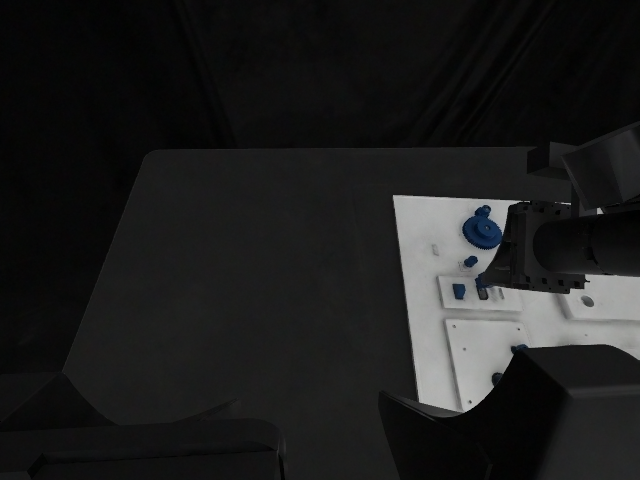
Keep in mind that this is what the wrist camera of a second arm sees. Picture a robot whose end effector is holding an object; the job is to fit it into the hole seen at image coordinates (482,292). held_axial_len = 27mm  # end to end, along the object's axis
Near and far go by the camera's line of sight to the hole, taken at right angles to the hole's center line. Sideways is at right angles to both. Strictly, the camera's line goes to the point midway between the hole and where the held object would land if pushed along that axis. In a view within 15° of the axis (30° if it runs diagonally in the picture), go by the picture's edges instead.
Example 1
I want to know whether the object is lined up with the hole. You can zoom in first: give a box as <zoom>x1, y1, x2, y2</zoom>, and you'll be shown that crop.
<zoom>430, 230, 530, 330</zoom>
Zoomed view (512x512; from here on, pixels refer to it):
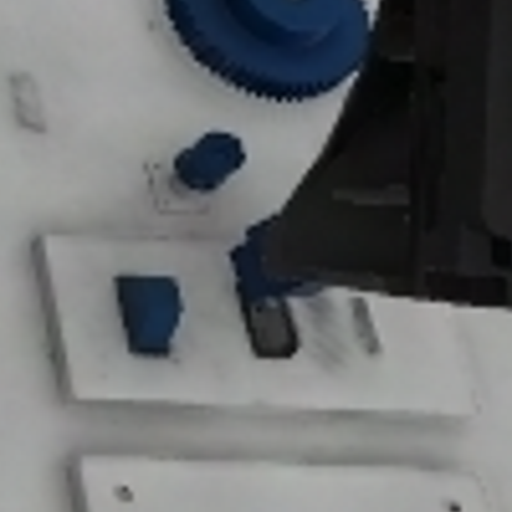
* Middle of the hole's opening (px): [268, 319]
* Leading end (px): [249, 276]
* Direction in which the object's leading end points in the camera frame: [-0.15, 0.47, 0.87]
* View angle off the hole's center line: 37°
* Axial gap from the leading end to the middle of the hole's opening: 2.8 mm
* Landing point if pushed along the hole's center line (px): [244, 279]
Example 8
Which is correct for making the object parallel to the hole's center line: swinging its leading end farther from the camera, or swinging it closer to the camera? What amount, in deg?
Unclear from this view: probably between 10° closer and 23° farther. I'd look again from closer, or from another side.
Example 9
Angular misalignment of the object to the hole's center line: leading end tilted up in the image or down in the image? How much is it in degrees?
Can't tell exactly from this view: somewhere between 13° up and 20° down. I'd look again from closer, or from another side.
